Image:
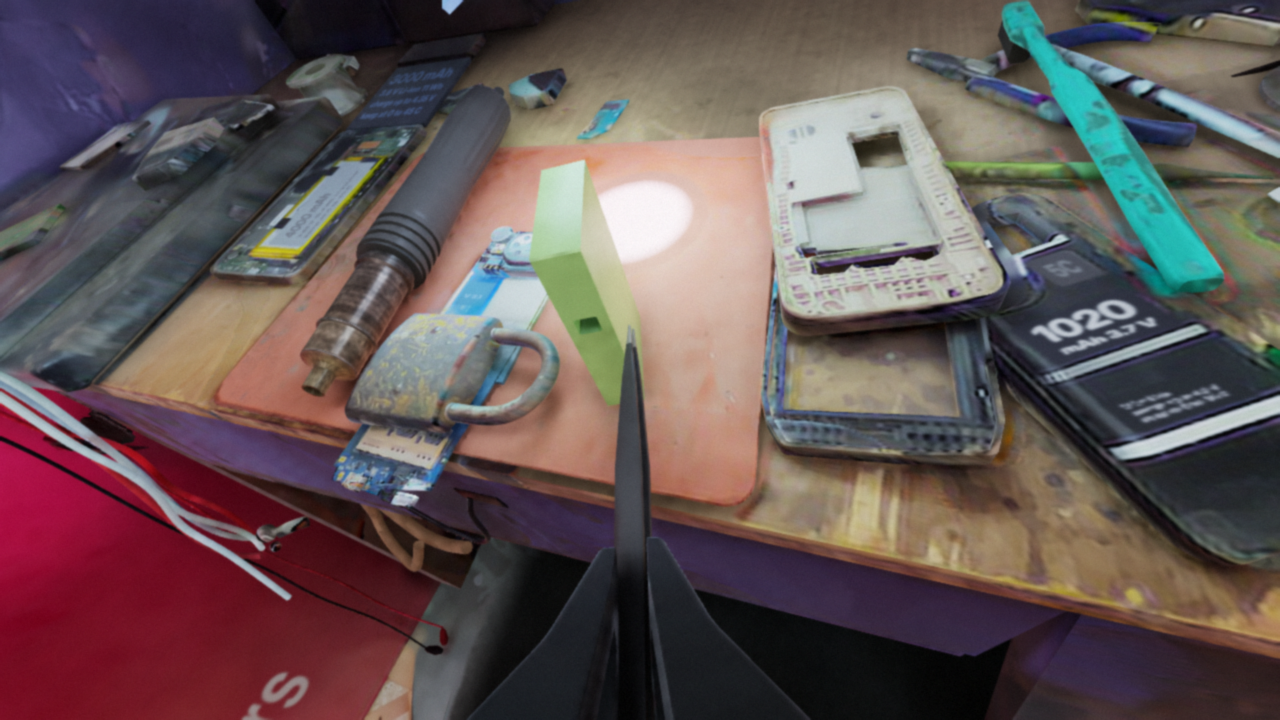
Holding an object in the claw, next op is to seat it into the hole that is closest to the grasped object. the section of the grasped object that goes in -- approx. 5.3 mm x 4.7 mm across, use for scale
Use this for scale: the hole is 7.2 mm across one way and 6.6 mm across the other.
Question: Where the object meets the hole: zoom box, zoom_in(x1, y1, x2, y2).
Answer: zoom_in(520, 220, 720, 420)
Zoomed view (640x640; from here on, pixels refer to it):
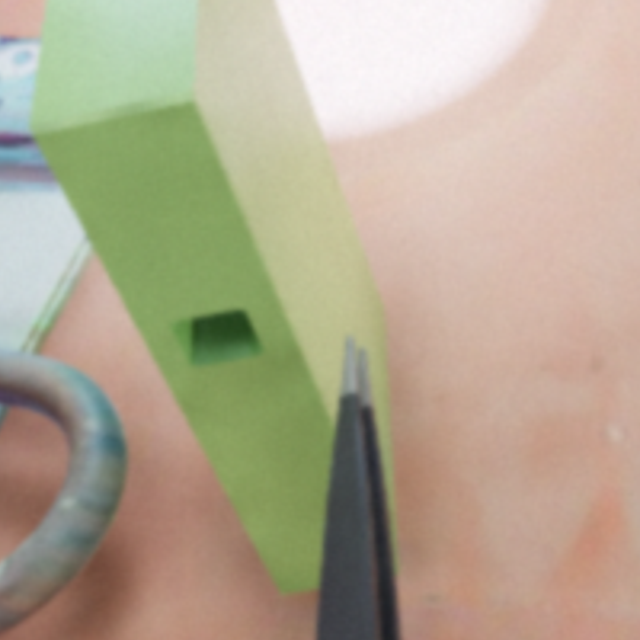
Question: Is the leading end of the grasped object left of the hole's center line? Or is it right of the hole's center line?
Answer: right
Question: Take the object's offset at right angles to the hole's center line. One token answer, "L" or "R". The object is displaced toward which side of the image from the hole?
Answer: R
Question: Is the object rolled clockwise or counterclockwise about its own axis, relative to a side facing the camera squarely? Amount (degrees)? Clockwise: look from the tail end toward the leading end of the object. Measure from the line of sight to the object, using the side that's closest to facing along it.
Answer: 32.5° counterclockwise
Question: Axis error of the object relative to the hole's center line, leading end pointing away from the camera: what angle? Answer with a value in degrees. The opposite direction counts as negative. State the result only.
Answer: -1.3
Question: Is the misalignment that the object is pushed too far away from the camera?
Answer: No
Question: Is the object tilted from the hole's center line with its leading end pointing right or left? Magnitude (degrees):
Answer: 1.3° right
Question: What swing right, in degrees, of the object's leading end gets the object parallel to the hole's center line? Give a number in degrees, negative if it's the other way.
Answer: -1.3
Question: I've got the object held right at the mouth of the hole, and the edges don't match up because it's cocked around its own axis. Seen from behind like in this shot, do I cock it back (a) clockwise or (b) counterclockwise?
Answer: a
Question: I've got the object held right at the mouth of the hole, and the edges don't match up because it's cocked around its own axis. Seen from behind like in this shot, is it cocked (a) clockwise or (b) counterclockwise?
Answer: b
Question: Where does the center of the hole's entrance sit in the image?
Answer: (217, 338)
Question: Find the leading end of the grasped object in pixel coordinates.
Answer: (356, 343)
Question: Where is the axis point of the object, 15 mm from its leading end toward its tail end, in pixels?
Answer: (357, 478)
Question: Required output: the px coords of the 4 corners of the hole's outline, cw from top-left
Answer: (168, 322), (244, 308), (265, 354), (191, 368)
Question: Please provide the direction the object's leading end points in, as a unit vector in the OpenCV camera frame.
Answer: [-0.01, -0.81, 0.59]
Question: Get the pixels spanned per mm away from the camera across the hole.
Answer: 7.2
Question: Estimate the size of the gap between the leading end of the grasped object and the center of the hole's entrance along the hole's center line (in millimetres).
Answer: 2.5
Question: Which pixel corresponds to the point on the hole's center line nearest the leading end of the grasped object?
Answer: (216, 359)
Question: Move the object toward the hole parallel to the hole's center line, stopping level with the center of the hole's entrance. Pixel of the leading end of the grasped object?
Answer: (355, 322)
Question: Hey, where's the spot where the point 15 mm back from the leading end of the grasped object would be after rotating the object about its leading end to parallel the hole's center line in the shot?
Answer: (361, 476)
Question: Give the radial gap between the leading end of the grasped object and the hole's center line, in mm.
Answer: 12.9
